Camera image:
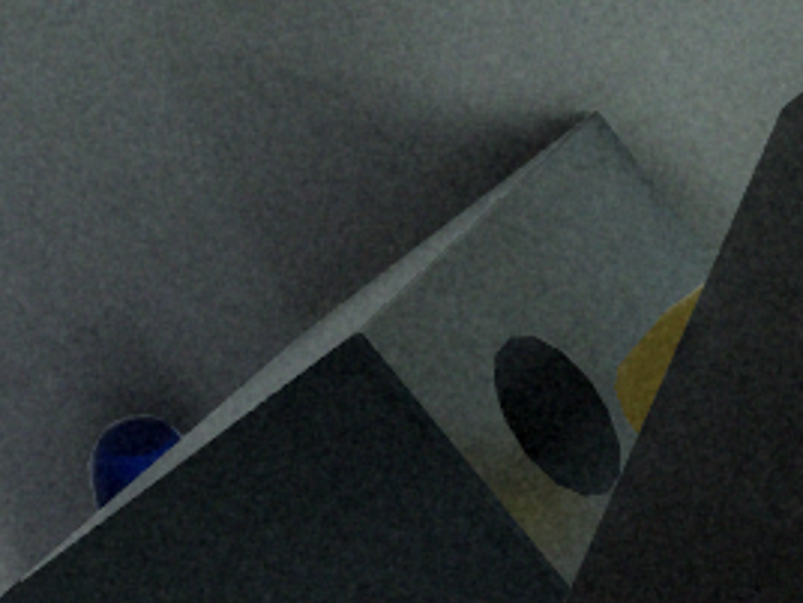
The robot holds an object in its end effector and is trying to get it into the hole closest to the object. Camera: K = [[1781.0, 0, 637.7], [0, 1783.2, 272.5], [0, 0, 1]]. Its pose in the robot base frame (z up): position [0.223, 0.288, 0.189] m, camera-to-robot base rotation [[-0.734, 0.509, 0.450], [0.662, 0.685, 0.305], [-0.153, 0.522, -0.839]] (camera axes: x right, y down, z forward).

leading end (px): [640, 415]
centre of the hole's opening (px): [558, 414]
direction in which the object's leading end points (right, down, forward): [-0.67, 0.49, 0.55]
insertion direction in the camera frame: [-0.73, 0.51, 0.45]
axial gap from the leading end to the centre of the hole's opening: 4.2 mm
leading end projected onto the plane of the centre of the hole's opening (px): [603, 438]

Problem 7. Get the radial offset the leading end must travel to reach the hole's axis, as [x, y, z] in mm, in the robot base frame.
[0.0, -4.9, 2.1]

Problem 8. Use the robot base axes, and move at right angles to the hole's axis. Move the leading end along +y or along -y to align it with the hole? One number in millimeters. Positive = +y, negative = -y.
-4.9

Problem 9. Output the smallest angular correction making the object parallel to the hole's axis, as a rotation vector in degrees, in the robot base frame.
[0, -6, -4]

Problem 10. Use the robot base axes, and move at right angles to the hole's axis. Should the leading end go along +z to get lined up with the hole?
yes

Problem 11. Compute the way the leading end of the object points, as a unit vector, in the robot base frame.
[0.99, 0.07, -0.11]

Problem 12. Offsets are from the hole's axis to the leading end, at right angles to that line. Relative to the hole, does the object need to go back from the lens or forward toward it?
Forward toward the lens, 3.9 mm.

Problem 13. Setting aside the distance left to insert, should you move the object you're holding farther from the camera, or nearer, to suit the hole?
Nearer

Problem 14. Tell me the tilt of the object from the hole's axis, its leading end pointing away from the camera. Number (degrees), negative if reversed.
7

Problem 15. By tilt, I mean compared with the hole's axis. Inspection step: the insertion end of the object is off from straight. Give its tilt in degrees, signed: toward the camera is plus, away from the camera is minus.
-7°
